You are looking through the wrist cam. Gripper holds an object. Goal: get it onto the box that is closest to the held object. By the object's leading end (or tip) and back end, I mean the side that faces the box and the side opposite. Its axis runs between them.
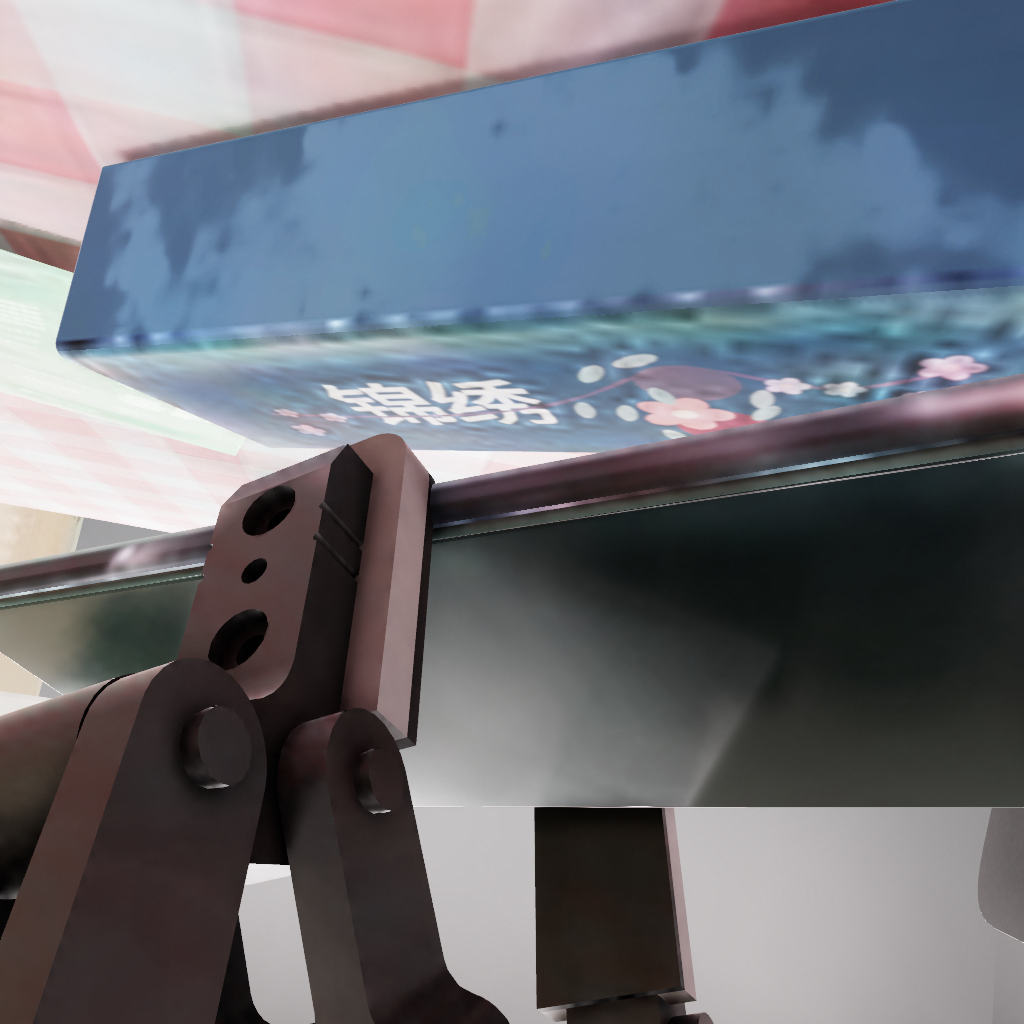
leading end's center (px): [504, 650]
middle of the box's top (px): [545, 403]
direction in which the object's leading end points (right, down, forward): [0.20, -0.77, 0.60]
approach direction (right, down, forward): [0.16, -0.97, 0.20]
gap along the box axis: 37.4 mm
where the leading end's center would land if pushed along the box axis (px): [543, 403]
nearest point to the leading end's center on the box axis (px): [506, 650]

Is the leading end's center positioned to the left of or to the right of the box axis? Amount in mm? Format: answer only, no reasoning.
left, 0.3 mm

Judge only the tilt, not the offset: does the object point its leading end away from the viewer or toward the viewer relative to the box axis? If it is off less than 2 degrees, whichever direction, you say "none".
away

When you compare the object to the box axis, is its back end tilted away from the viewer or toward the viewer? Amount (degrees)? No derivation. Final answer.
toward, 26 degrees

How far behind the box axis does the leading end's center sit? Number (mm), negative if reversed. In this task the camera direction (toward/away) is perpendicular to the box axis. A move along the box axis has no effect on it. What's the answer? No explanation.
-0.2

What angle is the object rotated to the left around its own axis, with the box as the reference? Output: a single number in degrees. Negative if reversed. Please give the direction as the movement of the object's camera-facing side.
+3

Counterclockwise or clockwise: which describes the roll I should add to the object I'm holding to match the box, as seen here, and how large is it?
Clockwise, 3°.
